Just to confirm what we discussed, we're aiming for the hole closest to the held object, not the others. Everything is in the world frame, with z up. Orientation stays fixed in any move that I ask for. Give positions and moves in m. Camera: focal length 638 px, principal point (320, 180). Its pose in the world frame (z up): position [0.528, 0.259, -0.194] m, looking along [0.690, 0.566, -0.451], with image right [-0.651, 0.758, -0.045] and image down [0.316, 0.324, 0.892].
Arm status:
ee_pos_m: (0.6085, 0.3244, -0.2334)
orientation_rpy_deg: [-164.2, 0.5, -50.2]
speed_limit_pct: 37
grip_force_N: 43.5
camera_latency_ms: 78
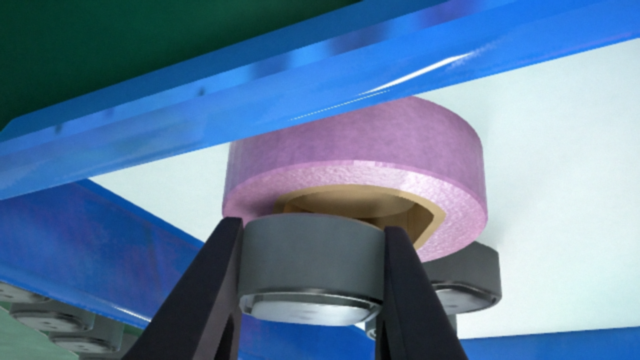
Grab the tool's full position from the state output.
(0.6085, 0.3244, -0.2334)
